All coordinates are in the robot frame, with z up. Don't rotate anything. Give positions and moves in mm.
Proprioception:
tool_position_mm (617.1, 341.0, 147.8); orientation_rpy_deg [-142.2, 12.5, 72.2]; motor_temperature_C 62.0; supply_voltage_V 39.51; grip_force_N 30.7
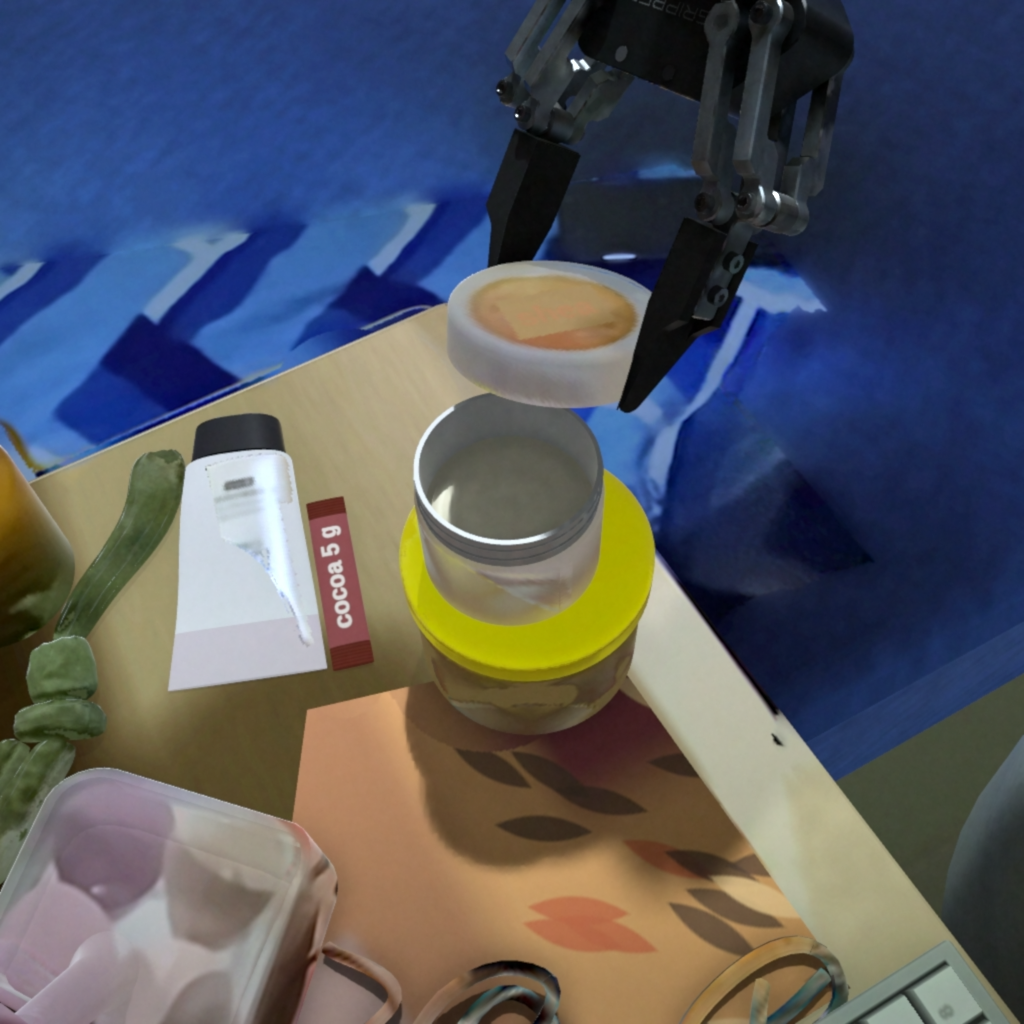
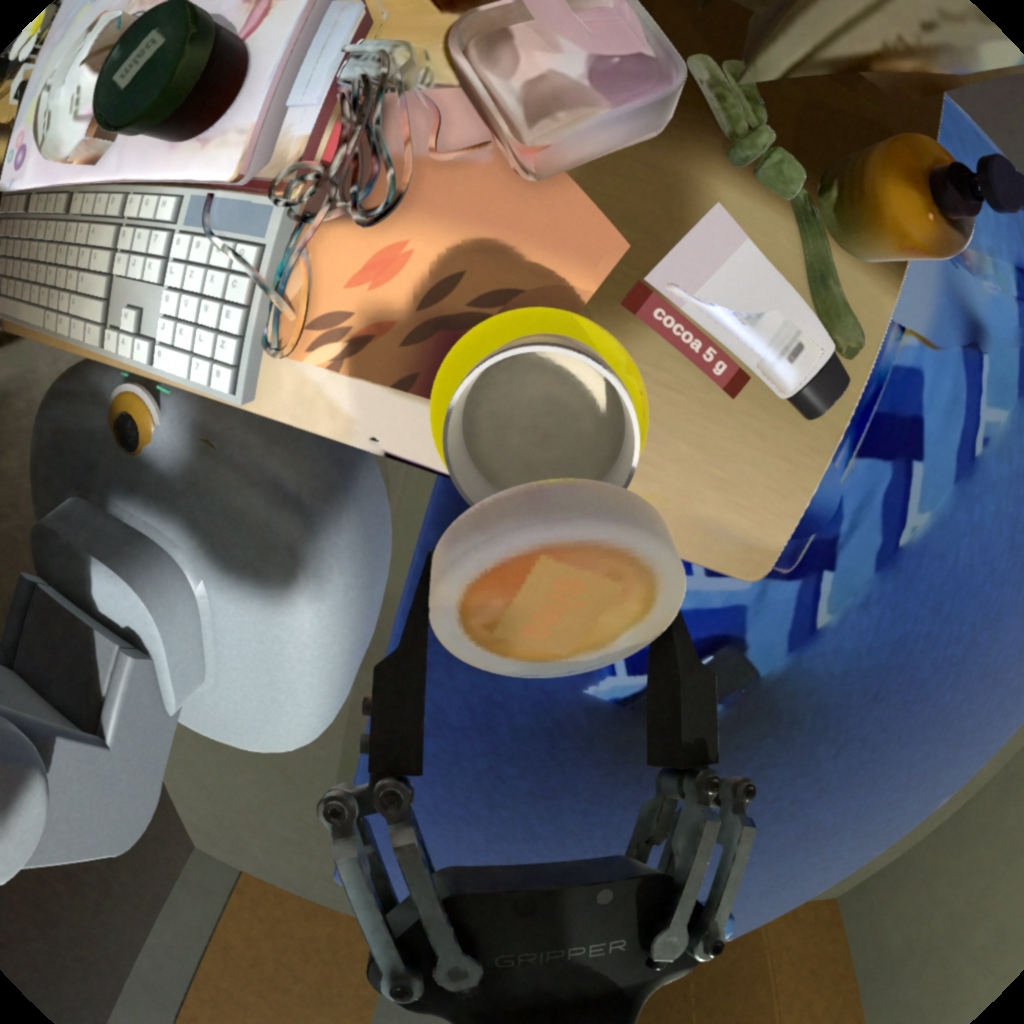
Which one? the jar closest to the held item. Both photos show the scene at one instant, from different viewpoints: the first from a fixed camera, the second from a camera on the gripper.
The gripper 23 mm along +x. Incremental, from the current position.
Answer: (23.0, 0.0, 0.0)
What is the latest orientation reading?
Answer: [-142.2, 12.5, 72.2]
